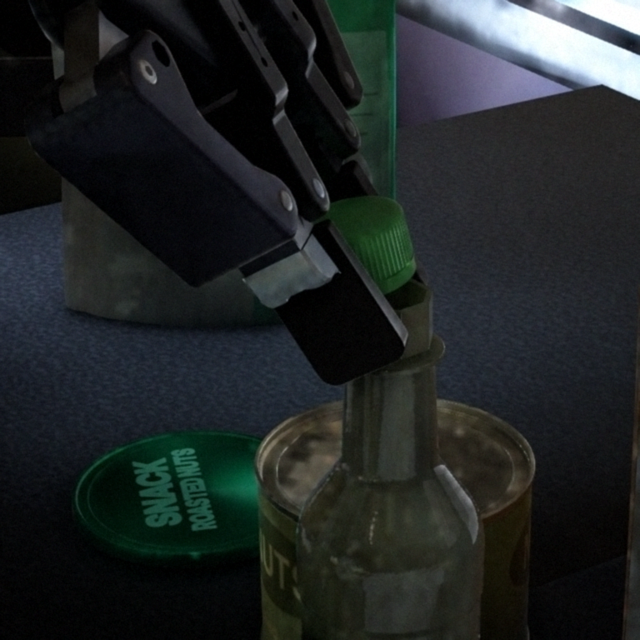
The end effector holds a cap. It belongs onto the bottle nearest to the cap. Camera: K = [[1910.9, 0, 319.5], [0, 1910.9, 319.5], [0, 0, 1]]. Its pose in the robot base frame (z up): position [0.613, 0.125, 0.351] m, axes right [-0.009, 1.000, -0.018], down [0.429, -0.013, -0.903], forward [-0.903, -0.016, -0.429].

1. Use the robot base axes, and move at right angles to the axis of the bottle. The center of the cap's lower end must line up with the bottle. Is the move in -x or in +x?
+x
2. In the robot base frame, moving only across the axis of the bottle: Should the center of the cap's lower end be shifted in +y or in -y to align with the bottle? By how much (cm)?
0.64 cm +y
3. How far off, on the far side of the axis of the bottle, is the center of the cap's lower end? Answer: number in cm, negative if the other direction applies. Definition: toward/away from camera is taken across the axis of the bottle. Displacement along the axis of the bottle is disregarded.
0.19
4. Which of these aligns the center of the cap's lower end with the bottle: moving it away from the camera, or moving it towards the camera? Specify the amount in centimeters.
0.19 cm towards
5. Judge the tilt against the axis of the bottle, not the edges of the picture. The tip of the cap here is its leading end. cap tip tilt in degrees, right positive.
12
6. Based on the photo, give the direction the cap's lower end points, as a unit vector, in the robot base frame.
[-0.01, 0.21, -0.98]
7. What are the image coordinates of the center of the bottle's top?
[389, 294]
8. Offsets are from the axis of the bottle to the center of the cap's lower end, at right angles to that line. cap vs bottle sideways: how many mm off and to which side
6.4 mm, left
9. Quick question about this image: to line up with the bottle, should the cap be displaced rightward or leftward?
It should be displaced rightward.
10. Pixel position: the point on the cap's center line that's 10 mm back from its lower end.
[352, 239]
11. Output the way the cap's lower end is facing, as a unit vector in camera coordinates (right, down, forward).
[0.23, 0.88, 0.43]
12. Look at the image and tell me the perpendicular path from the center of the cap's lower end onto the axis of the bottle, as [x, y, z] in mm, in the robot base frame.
[2.0, 6.4, 0.0]
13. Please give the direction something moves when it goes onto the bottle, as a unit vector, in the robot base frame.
[0.00, 0.00, -1.00]
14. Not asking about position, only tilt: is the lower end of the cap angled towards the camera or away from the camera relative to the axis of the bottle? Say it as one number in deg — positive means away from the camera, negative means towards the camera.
1
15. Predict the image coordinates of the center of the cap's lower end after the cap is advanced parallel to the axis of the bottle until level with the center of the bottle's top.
[362, 291]
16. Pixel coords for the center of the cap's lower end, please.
[362, 277]
